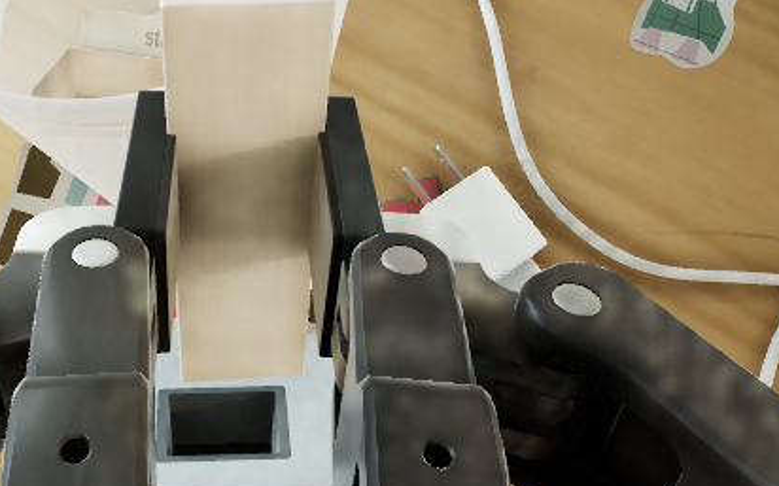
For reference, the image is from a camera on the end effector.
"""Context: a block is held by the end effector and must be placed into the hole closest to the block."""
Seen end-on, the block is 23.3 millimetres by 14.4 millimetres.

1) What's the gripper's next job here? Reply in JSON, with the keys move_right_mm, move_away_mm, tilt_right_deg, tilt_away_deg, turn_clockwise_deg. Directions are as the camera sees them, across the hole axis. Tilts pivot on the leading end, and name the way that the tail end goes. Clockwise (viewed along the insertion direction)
{"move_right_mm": -3.2, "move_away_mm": -0.5, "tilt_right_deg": 0, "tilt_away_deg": -7, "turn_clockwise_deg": 3}
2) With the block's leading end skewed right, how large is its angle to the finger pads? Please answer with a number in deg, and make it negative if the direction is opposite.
1
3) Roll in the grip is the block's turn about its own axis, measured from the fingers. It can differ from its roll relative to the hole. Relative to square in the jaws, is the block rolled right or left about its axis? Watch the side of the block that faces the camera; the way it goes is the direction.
Right
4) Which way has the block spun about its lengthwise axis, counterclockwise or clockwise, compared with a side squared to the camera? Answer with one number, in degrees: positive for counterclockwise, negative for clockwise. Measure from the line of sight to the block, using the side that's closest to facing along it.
6
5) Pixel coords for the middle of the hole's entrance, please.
[222, 422]
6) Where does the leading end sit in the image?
[239, 351]
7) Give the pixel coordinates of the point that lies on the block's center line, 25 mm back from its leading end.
[240, 255]
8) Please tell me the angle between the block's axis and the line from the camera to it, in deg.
42
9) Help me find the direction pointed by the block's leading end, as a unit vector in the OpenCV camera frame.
[-0.02, 0.77, 0.63]
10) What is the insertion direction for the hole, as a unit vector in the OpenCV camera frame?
[-0.03, 0.69, 0.72]
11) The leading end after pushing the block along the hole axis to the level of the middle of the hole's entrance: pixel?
[237, 420]
